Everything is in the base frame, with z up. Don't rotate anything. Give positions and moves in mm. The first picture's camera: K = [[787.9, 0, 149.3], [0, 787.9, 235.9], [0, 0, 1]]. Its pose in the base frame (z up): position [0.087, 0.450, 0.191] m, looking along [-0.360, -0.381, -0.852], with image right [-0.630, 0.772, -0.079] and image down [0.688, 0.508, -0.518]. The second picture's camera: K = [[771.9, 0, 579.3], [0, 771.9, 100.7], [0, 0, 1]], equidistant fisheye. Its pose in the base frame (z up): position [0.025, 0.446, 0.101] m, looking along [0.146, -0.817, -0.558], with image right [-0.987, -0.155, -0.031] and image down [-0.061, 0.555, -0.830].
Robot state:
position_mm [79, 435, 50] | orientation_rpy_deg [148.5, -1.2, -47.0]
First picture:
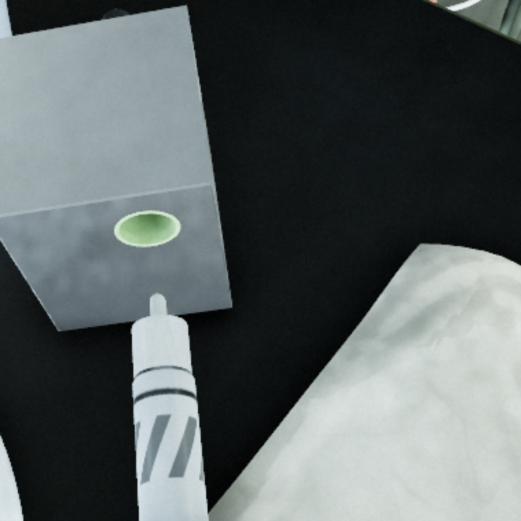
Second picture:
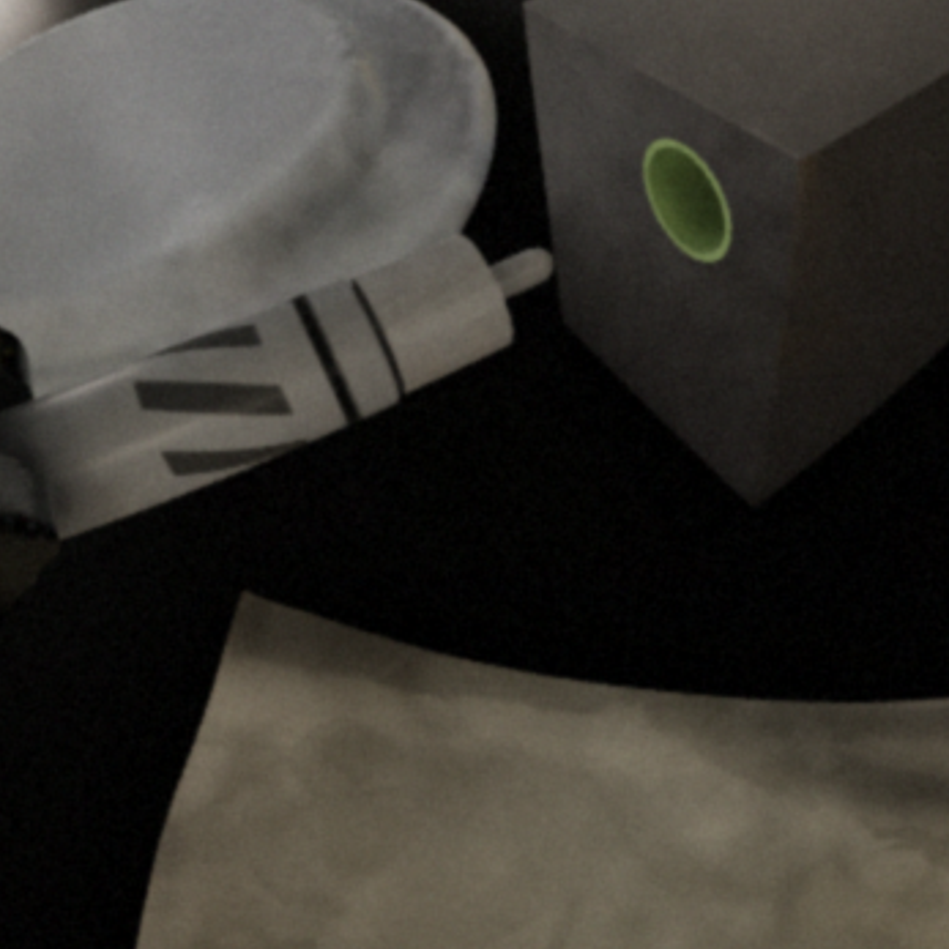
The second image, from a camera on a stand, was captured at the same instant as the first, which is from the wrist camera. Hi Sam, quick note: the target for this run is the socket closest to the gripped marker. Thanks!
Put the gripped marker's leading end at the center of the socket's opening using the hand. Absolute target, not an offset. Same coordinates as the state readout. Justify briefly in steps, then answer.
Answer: Now at [79, 435, 50]
Move by [-12, -13, -3]
x: 79 - 12 = 67
y: 435 - 13 = 422
z: 50 - 3 = 47
=> [67, 422, 47]

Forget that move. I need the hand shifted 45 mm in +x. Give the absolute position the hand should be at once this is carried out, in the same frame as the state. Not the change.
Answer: [124, 435, 50]
